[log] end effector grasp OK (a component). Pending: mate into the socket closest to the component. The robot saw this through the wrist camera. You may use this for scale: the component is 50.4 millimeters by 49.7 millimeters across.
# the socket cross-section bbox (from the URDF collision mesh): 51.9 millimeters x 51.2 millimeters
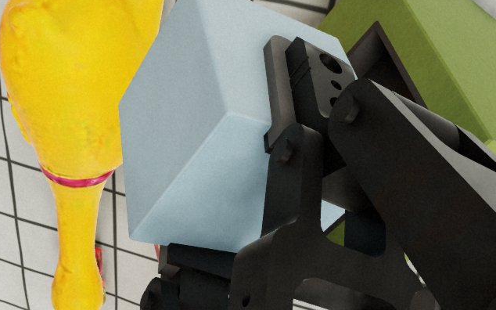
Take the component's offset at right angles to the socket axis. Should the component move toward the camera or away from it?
away
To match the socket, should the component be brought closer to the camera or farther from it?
Farther
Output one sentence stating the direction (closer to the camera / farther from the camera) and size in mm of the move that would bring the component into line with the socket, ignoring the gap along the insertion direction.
Move it 20.0 mm farther from the camera.
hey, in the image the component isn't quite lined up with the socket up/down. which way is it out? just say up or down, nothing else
down
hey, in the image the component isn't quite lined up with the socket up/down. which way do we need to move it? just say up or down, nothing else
up
